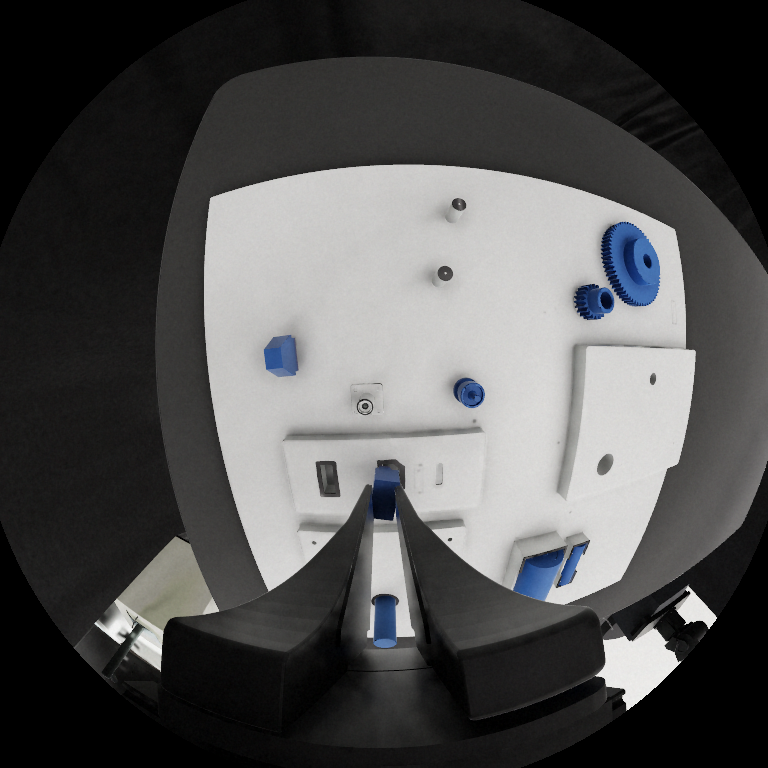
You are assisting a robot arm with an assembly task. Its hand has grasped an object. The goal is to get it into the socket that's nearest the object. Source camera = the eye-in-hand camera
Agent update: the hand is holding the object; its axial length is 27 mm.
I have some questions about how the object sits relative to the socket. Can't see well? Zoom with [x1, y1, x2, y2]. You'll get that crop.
[330, 420, 430, 520]
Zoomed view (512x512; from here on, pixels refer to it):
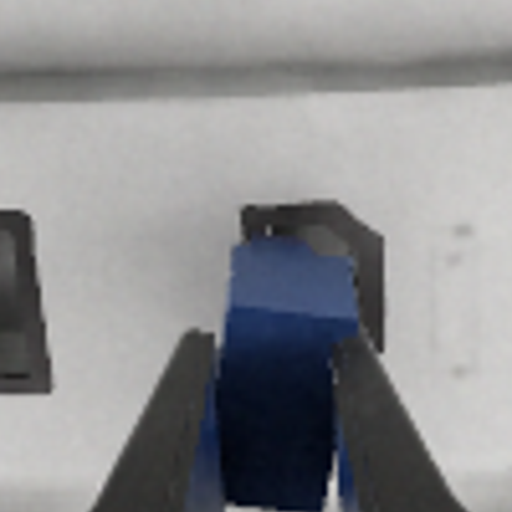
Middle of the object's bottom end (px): (275, 306)
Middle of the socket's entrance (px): (314, 298)
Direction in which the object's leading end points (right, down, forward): [-0.01, -0.05, 1.00]
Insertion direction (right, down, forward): [0.01, -0.17, 0.99]
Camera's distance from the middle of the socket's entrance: 16.3 cm
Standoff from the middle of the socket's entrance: 2.0 mm
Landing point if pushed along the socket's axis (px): (276, 297)
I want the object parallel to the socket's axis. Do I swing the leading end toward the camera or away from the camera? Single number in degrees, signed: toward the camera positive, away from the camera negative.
7
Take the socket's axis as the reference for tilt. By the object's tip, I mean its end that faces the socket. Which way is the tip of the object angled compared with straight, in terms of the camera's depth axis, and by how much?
Away from the camera, 7°
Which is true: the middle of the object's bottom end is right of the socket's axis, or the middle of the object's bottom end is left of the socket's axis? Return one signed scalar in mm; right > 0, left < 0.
-4.3
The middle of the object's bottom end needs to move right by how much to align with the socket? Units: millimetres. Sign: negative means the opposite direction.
4.3
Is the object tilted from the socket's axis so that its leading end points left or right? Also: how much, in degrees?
1 deg left
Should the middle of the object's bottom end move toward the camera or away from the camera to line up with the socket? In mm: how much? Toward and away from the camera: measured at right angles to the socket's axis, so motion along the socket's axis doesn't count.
0.1 mm away
